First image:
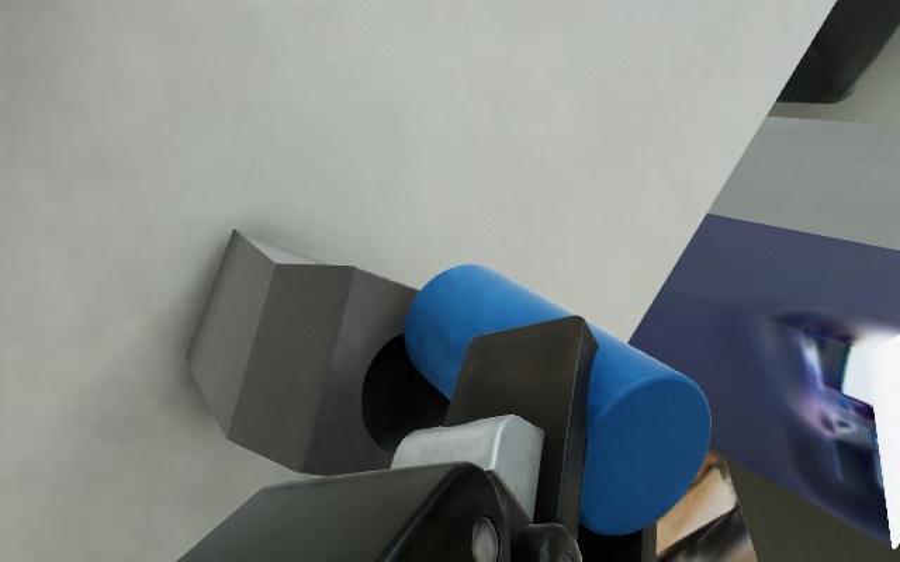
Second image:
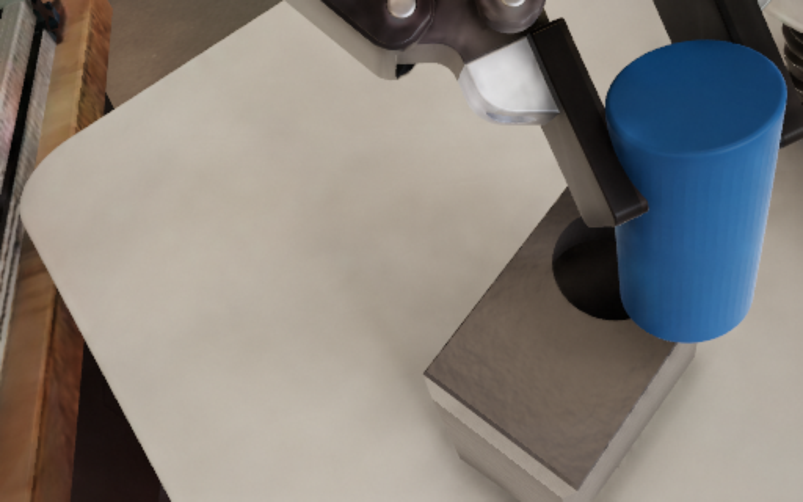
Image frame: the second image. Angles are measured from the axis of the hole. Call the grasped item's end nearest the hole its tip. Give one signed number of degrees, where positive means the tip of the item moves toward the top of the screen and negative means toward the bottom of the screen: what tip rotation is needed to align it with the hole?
16
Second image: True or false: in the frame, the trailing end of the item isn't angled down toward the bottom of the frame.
True
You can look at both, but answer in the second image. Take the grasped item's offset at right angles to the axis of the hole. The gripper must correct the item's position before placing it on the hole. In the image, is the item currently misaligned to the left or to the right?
To the right
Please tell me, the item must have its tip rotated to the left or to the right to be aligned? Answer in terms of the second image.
To the left.
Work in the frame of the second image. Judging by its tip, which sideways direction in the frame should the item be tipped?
Left
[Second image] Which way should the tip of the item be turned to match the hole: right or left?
Left
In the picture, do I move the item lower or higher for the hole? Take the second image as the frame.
Move it higher in the picture.
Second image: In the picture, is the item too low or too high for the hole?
It's too low in the picture.
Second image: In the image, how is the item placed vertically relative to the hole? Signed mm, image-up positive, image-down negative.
-11.0 mm
